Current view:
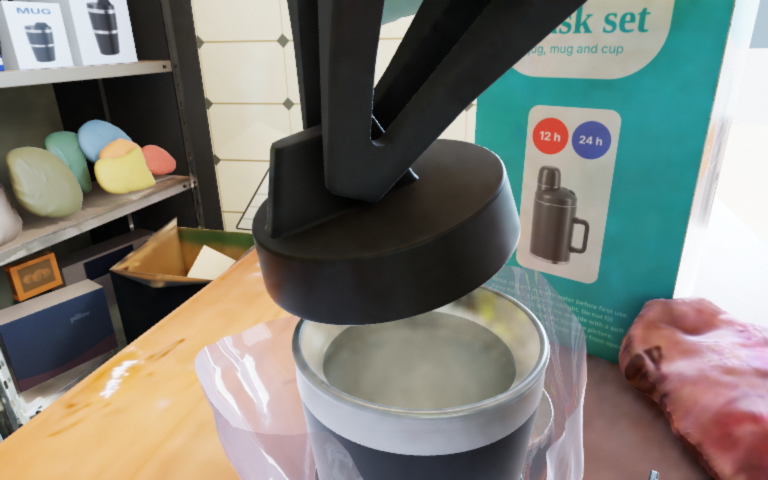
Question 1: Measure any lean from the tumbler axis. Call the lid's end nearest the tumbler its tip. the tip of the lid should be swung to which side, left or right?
left
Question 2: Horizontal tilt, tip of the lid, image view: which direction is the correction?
Left
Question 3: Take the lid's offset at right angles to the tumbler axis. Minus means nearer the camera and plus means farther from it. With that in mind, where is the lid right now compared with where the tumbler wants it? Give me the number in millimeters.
+15.4 mm
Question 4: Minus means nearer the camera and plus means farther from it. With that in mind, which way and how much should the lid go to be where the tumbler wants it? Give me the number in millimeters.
-15.4 mm
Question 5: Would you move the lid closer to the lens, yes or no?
Yes
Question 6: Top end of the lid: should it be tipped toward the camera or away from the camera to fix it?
away
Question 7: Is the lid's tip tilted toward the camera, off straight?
No.
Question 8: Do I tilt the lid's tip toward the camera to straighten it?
Yes.
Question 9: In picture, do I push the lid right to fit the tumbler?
Yes
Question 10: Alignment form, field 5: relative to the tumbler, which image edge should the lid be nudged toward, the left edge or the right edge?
Right edge
